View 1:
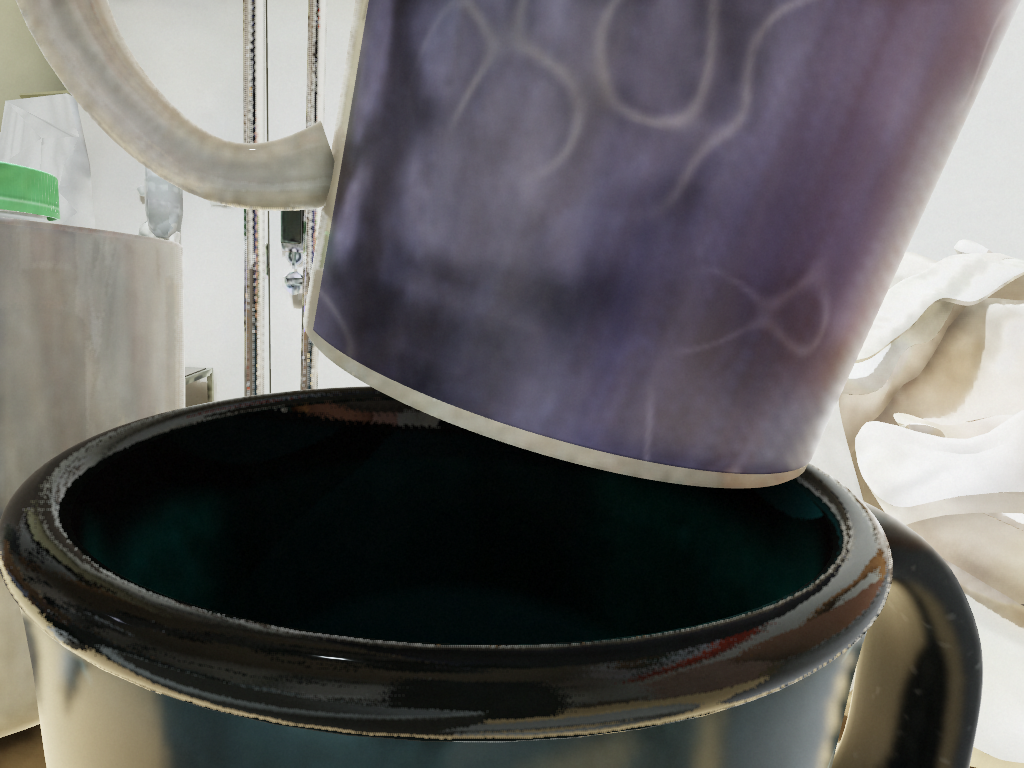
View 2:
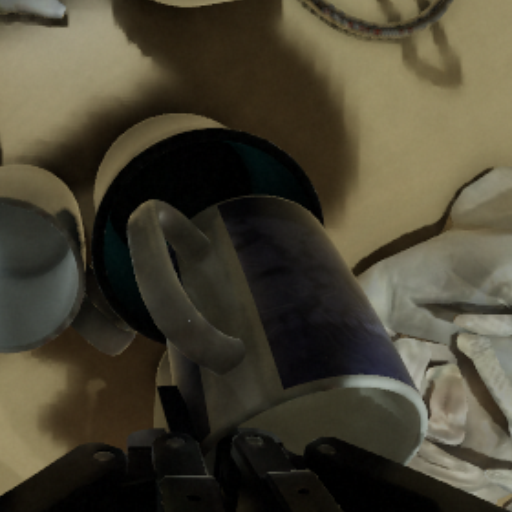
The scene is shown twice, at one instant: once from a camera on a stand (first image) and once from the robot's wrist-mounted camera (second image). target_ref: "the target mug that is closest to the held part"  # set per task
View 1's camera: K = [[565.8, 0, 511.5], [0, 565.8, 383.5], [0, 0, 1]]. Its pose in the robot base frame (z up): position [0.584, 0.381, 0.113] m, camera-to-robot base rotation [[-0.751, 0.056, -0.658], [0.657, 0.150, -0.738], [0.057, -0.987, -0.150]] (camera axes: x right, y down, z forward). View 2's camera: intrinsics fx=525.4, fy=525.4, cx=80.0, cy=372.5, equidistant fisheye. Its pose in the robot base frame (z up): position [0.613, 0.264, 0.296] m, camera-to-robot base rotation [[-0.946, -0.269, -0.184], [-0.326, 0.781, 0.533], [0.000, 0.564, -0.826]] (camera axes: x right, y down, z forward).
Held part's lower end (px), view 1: (552, 370)
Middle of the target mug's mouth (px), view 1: (476, 445)
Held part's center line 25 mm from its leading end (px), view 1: (599, 209)
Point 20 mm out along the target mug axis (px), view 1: (483, 307)
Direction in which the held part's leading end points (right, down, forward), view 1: [-0.26, 0.93, 0.25]
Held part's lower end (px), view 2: (246, 273)
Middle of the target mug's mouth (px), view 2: (214, 250)
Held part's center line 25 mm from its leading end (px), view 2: (261, 313)
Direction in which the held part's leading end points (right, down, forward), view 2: [0.00, -0.74, 0.67]
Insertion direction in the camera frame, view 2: [0.00, -0.56, 0.83]
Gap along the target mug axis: 11 mm
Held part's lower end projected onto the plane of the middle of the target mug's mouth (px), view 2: (239, 263)
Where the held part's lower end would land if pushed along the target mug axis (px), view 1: (548, 436)
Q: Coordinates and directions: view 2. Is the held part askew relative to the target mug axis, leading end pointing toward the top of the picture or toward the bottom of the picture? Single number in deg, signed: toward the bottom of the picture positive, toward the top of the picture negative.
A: -13
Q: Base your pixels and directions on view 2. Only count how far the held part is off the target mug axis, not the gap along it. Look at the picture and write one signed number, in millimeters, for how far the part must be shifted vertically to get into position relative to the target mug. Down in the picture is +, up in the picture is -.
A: -6 mm
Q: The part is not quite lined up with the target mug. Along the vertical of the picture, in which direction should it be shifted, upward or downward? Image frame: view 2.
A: Upward
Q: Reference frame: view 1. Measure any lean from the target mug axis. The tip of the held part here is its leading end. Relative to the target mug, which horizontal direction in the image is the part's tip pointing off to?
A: Left
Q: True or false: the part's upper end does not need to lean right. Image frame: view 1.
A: true
